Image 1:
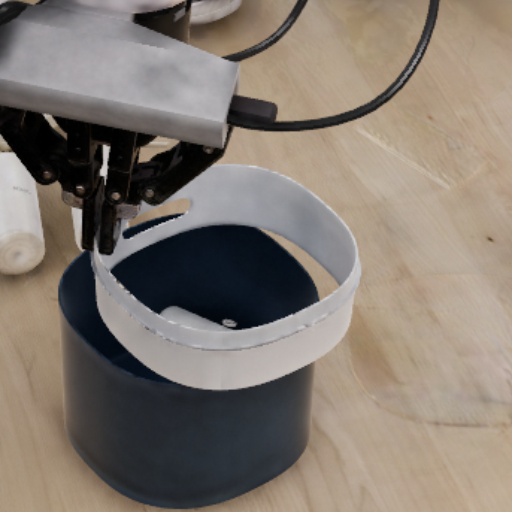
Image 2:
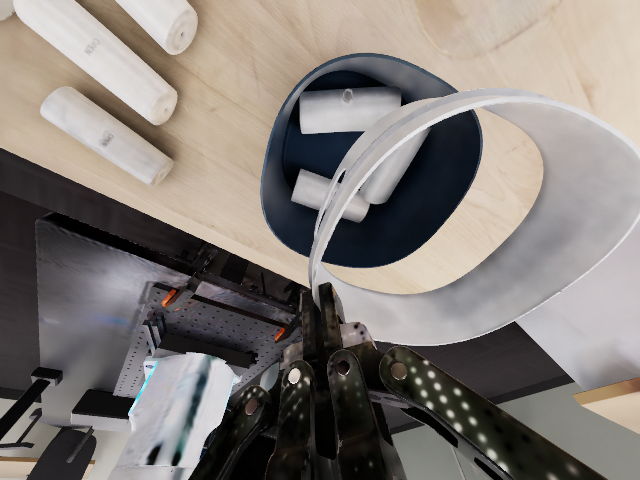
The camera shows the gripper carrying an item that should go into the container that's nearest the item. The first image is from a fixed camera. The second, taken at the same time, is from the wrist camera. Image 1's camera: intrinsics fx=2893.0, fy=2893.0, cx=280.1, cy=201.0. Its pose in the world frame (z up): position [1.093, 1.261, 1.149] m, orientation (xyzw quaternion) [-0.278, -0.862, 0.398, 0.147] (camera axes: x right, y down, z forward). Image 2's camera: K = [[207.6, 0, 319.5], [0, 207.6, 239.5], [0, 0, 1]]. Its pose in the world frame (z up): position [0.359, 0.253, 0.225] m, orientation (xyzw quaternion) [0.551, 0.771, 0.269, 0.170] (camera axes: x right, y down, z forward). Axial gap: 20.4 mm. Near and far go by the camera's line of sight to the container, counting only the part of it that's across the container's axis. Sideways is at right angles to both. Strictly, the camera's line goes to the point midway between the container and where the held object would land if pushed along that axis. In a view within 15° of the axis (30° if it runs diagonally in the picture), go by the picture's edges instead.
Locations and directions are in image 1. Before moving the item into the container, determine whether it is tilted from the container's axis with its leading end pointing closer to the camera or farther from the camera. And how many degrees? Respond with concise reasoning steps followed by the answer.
If it were straight, the item would be seen about 48° from end-on
It's seen about 49° from end-on
Its rear end leans 49 - 48 = 1° farther from the camera, so its leading end points closer to the camera
So: Closer, 1 degree
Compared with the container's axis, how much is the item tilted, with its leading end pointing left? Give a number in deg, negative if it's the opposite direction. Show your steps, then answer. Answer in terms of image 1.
Leading end at [223, 304]
30 mm back along its center line: [225, 261]
If it were straight, that would be at [225, 261]
The difference has a component of 0.8 px right
At about 1.9 px/mm, that's 0.8 / 1.9 = 0.4 mm
Its rear end leans asin(0.4 / 30) = 1° that way, so its leading end points left
So: 1
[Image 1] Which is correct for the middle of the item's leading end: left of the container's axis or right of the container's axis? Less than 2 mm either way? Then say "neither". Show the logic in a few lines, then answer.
Leading end at [223, 304], container at [188, 296]
Gap along the axis ≈ 20.4 mm
Pushed straight in, it lands at [223, 332]
Its miss has a component of 35.7 px right
Scale that way ≈ 1.85 px/mm
Offset = 35.7 / 1.85 = 19.3 mm
So: Right
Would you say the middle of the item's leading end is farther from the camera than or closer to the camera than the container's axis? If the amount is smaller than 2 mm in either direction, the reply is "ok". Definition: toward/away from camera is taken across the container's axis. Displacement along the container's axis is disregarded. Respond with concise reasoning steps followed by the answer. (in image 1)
Image 1: leading end at [223, 304], container at [188, 296]
Image 2: leading end at [419, 225], container at [364, 193]
Let g be the gap along the axis, d the offset away from image 1's camera, and s the offset to the right in image 1
s ≈ 19.3 mm
In image 1 it looks -3.8 mm out along the axis: 0.75 g + 0.67 d - 0.01 s = -3.8
In image 2 it looks 33.3 mm out along the axis: 0.47 g - 0.88 d - 0.07 s = 33.3
Solving: g = 20.6 mm, d = -28.4 mm
So: Closer
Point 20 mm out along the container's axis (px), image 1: [188, 268]
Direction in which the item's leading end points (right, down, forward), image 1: [-0.05, 0.78, 0.63]
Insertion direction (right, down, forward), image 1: [-0.03, 0.77, 0.64]
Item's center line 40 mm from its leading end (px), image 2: [455, 271]
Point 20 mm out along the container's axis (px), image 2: [371, 208]
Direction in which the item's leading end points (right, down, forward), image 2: [-0.04, -0.59, 0.81]
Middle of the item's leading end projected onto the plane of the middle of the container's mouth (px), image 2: [407, 209]
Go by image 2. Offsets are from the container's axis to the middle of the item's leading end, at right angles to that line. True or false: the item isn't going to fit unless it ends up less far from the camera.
True
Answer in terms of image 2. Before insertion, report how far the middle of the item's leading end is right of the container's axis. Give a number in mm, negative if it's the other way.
17.7
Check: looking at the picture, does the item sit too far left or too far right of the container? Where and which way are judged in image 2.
Too far right
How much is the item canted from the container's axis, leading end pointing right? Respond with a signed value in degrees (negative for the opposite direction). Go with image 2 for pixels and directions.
-1
